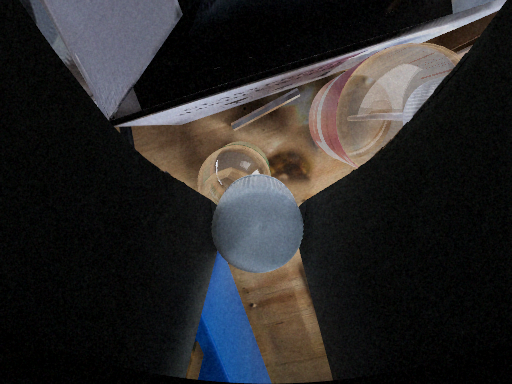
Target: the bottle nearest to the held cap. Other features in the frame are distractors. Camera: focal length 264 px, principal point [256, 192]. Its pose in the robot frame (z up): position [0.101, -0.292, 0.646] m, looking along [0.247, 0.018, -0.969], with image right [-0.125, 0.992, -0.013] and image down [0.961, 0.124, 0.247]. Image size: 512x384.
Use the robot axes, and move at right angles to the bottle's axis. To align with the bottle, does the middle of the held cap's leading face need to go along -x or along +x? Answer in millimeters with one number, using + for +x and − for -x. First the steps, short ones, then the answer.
Move right ≈ -14.3 mm, along [0.10, 0.99, 0.00]
Move farther from the camera ≈ 2.6 mm, along [0.99, -0.10, 0.00]
x: -14.3 × 0.1 + 2.6 × 0.99 = 1.1 mm
Final answer: 1.1
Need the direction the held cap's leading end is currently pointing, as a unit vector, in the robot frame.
[0.03, 0.00, -1.00]
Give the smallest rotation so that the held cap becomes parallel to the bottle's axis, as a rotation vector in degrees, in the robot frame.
[0, 1, 0]
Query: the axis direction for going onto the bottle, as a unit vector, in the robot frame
[0.00, 0.00, -1.00]
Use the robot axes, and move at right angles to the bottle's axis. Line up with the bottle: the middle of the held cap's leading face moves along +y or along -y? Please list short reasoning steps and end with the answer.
Move right ≈ -14.3 mm, along [0.10, 0.99, 0.00]
Move farther from the camera ≈ 2.6 mm, along [0.99, -0.10, 0.00]
y: -14.3 × 0.99 + 2.6 × -0.1 = -14.4 mm
Final answer: -y
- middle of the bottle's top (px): [225, 203]
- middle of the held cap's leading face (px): [257, 211]
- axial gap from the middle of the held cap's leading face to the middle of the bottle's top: 10.0 mm
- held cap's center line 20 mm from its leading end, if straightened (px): [256, 230]
